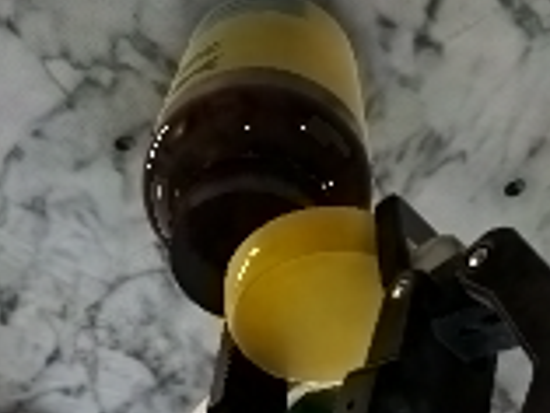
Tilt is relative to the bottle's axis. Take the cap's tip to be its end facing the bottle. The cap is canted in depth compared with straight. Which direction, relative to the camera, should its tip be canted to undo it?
Away from the camera

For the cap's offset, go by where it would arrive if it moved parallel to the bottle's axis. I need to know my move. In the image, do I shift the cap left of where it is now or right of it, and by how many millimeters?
Left of it, 21.8 mm

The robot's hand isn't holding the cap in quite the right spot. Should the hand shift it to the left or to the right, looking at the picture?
It should shift it to the left.

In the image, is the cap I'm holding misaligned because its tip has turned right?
No
